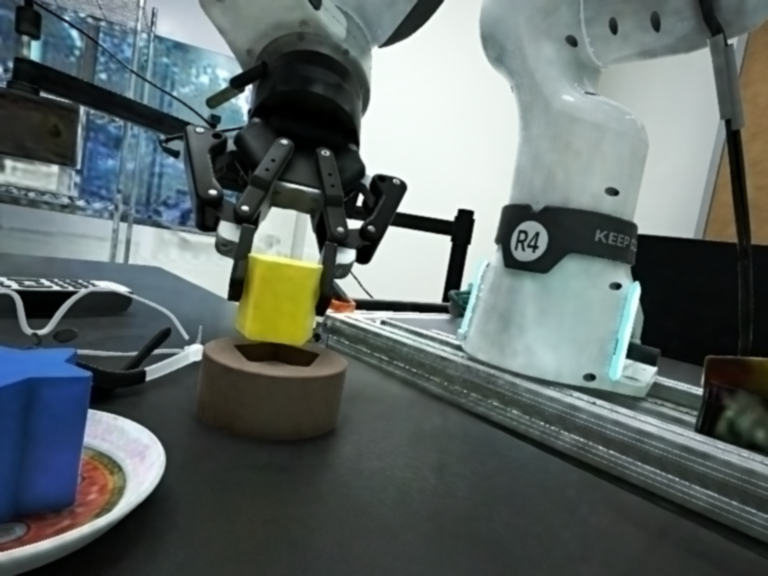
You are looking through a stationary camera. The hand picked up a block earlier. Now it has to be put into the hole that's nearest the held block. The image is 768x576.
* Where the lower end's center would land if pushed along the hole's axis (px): (271, 351)
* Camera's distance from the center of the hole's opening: 25.3 cm
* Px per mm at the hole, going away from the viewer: 0.5
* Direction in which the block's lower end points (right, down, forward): [-0.18, 0.98, 0.09]
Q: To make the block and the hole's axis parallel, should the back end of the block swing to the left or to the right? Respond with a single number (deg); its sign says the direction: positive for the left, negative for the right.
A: 1
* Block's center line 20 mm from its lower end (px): (280, 297)
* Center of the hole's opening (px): (278, 353)
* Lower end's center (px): (274, 334)
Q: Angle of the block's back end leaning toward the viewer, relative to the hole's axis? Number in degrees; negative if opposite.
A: 0
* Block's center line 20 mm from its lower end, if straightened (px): (280, 297)
